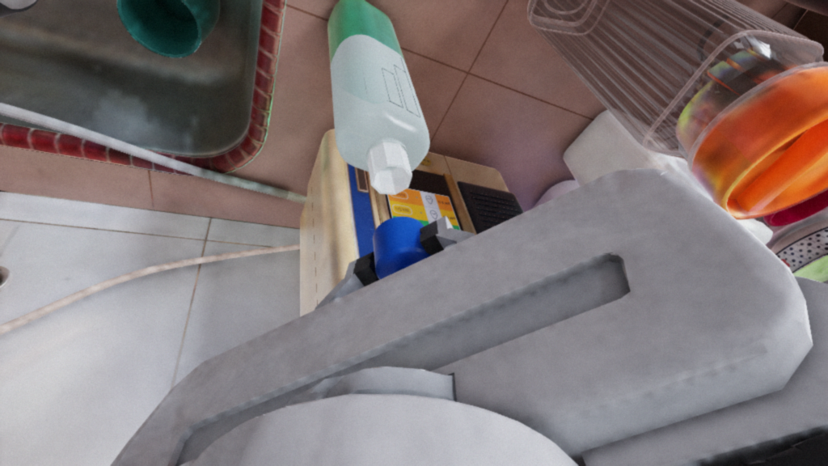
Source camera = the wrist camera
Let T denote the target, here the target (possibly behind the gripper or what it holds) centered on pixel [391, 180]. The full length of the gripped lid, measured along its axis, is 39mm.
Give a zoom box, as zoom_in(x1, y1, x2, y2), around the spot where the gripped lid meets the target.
zoom_in(320, 130, 480, 290)
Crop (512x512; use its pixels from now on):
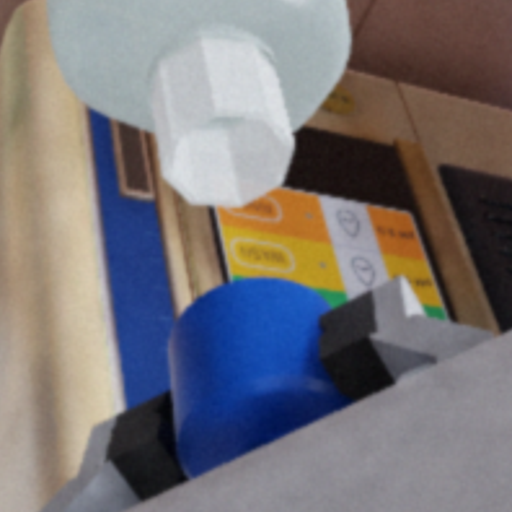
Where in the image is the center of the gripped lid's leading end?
(255, 342)
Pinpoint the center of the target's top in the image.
(228, 160)
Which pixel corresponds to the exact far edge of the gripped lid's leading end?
(267, 402)
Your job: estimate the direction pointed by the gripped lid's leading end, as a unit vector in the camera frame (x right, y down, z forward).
[-0.14, -0.66, 0.74]
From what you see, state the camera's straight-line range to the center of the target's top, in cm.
20.3 cm
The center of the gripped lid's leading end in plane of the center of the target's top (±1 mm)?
no
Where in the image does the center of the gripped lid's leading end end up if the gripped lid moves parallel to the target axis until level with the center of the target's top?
(229, 213)
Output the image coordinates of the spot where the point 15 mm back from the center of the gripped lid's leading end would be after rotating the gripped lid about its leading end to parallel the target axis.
(269, 415)
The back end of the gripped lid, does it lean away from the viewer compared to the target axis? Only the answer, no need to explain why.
no
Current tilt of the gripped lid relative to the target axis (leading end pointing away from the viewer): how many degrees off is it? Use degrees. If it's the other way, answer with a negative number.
10
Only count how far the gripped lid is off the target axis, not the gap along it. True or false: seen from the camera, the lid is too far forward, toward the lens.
False
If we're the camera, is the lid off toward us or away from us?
away from us
